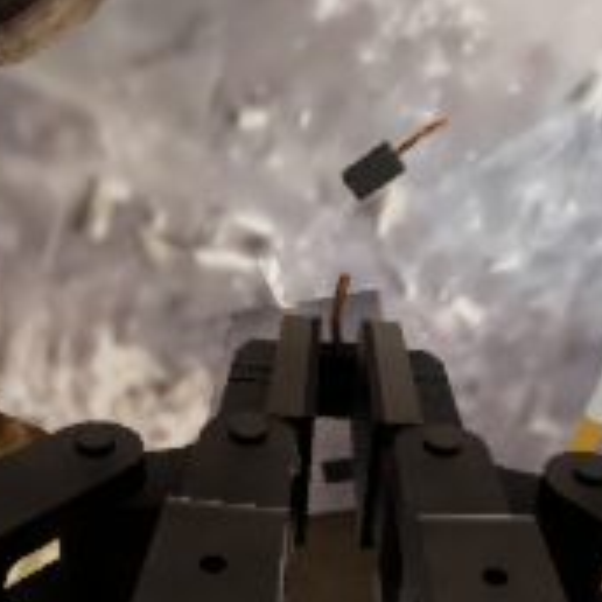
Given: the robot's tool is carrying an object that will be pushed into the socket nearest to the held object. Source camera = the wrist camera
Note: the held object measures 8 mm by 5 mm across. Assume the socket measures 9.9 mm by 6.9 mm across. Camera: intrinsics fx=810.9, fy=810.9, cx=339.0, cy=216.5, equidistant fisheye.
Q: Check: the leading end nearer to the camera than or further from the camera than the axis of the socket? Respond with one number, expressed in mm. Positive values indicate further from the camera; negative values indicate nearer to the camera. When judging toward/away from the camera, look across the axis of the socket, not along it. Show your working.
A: Leading end at (332, 410), socket at (344, 469)
Gap along the axis ≈ 12.1 mm
Pushed straight in, it lands at (344, 459)
Its miss has a component of 9.9 px further from the camera
Scale that way ≈ 3.26 px/mm
Offset = 9.9 / 3.26 = 3.0 mm
So: +3.0
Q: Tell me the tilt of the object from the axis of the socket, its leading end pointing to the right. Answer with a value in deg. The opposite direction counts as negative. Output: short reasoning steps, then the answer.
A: Leading end at (332, 410)
20 mm back along its center line: (341, 320)
If it were straight, that would be at (309, 318)
The difference has a component of 29.8 px to the right
At about 5.8 px/mm, that's 29.8 / 5.8 = 5.1 mm
Its rear end leans asin(5.1 / 20) = 15° that way, so its leading end points to the left
So: -15
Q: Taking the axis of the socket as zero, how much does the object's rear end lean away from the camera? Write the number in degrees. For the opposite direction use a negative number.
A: -5
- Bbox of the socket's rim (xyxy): [318, 454, 370, 485]
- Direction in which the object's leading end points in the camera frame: [-0.08, 0.90, 0.43]
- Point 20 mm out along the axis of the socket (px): (323, 385)
